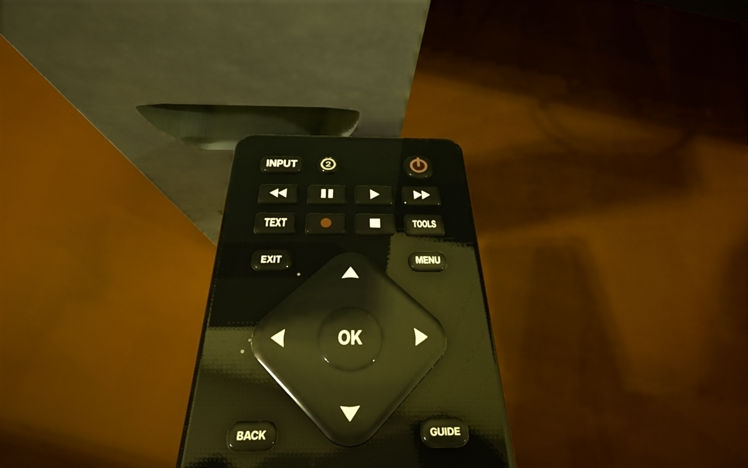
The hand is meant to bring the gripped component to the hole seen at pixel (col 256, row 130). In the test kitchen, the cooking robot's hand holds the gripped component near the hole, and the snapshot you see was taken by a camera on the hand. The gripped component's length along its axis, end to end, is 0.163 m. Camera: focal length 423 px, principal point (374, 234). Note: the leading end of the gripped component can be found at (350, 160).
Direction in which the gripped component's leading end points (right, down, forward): [-0.02, -0.86, 0.51]
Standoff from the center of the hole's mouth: 10.8 mm
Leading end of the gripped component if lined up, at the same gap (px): (253, 165)
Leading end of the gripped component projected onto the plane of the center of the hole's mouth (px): (350, 124)

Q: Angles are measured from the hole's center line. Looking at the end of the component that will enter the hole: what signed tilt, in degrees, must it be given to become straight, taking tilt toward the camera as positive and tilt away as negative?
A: 12°

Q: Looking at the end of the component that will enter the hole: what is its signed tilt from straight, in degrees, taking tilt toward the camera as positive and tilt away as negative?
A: -12°

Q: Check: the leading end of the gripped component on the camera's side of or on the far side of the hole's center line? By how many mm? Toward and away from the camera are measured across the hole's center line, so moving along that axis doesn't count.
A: Camera's side, 6.4 mm

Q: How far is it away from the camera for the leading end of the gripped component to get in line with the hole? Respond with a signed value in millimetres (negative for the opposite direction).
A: 6.4

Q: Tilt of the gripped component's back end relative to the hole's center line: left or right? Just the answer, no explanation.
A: Left

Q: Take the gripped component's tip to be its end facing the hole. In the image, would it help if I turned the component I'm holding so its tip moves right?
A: No

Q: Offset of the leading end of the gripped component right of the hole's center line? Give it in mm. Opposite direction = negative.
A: 25.3

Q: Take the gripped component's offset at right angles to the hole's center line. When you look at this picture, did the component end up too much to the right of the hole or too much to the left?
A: right
